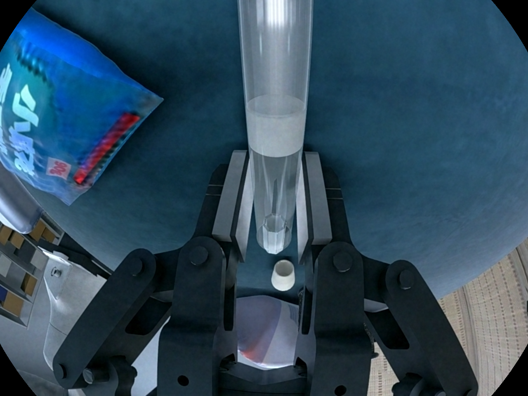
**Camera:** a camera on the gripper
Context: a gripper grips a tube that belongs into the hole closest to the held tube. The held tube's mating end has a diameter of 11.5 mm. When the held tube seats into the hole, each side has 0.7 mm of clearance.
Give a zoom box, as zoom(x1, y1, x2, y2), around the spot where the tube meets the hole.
zoom(210, 200, 320, 310)
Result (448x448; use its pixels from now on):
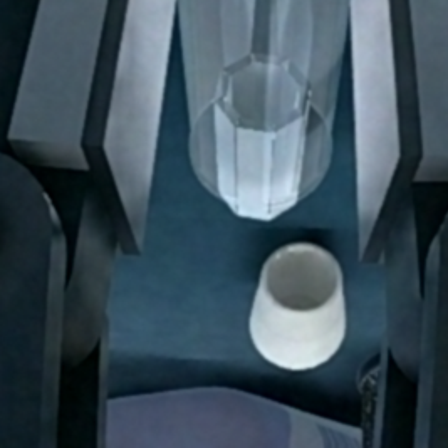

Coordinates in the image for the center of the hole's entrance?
(301, 277)

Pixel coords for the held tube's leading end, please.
(259, 183)

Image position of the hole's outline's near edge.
(301, 310)

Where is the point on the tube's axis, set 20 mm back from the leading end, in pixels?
(261, 110)

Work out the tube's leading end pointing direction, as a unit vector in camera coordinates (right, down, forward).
[0.03, 0.66, 0.75]

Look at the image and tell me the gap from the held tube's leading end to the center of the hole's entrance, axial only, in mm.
33 mm

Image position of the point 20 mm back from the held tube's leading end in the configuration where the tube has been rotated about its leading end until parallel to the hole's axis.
(257, 109)

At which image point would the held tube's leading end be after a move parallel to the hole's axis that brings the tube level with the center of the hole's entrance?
(261, 268)

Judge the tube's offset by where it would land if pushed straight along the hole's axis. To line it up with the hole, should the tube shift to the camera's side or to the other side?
the camera's side

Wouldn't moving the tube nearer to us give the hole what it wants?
Yes

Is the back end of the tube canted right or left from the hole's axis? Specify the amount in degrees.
right, 1 degree

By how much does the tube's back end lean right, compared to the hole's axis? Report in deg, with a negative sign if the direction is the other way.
1
